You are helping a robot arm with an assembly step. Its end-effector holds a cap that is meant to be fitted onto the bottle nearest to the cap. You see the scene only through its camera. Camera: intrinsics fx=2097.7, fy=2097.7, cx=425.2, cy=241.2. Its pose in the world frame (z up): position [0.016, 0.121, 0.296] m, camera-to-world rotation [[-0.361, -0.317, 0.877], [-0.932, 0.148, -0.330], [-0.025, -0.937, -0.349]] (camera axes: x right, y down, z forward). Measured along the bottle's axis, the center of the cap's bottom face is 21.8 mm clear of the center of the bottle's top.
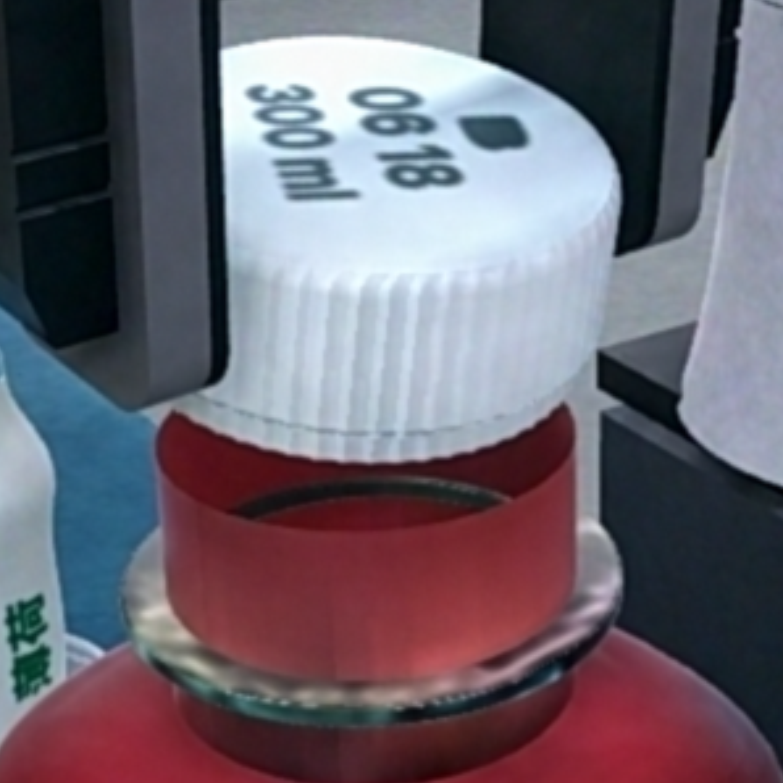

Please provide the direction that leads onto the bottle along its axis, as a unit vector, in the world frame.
[0.00, 0.00, -1.00]

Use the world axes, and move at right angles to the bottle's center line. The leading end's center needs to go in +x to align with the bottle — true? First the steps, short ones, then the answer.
Move right ≈ 1.0 mm, along [-0.32, -0.95, 0.00]
Move away from the camera ≈ -1.9 mm, along [0.95, -0.32, 0.00]
x: 1.0 × -0.32 + -1.9 × 0.95 = -2.1 mm
Final answer: No

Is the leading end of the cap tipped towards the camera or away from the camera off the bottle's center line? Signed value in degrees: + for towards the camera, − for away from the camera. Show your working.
If it were straight, the cap would be seen about 67° from end-on
It's seen about 58° from end-on
Its top leans 67 - 58 = 9° towards the camera, so its leading end points away from the camera
Final answer: -9

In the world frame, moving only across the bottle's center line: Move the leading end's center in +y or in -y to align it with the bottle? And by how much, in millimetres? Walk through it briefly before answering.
Move right ≈ 1.0 mm, along [-0.32, -0.95, 0.00]
Move away from the camera ≈ -1.9 mm, along [0.95, -0.32, 0.00]
y: 1.0 × -0.95 + -1.9 × -0.32 = -0.3 mm
Final answer: 0.3 mm -y

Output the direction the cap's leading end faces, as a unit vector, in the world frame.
[0.20, 0.06, -0.98]

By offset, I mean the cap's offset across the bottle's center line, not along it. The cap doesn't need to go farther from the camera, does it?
No, it doesn't.

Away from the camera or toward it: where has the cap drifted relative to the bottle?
Away from it

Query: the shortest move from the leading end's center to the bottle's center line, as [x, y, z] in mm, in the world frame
[-2.1, -0.3, 0.0]
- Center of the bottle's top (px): [371, 568]
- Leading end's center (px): [350, 325]
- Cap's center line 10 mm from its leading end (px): [360, 220]
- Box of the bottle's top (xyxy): [119, 457, 621, 707]
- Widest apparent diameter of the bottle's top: 503 px
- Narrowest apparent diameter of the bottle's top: 250 px
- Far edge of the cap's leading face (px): [350, 209]
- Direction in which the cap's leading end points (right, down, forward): [-0.10, 0.86, 0.50]
